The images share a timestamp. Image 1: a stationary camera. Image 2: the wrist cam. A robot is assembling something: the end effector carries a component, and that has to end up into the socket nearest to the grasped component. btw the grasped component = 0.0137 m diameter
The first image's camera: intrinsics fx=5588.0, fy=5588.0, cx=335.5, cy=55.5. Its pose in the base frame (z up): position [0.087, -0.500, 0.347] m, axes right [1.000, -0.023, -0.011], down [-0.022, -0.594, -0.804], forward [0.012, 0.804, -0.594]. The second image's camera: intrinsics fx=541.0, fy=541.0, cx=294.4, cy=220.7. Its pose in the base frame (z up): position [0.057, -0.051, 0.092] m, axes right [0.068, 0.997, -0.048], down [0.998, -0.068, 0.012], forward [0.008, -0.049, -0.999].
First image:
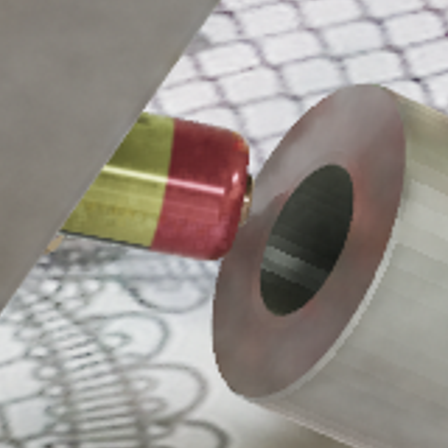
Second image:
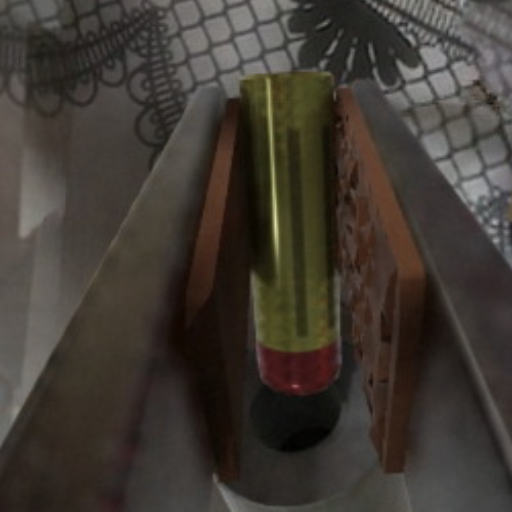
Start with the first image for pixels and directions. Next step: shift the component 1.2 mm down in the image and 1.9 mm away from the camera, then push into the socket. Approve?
No. That move goes the wrong way. Swing the component's tail end 13.2° up in the image and 19.2° toward the camera, pivoting on its leading end. Move the component 1.2 mm down in the image and 1.9 mm toward the camera. Then guide it straight in.
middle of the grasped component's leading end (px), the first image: (249, 201)
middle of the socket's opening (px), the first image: (306, 239)
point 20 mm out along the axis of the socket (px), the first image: (141, 166)
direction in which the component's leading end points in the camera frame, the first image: [0.97, 0.19, 0.12]
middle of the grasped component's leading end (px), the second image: (300, 382)
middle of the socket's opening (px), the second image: (295, 408)
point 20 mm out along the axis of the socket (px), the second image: (270, 331)
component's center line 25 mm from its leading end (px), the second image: (293, 239)
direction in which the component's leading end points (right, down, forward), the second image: [0.04, 0.97, 0.25]
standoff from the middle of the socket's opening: 6.7 mm
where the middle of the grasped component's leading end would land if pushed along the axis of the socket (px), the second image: (307, 406)
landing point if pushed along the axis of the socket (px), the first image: (303, 225)

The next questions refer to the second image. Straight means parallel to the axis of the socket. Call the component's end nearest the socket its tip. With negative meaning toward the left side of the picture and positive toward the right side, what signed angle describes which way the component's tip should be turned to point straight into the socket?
+12.9°

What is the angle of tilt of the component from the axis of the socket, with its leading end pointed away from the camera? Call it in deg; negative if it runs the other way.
-19.4

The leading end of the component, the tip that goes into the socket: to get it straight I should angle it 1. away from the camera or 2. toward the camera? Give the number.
1
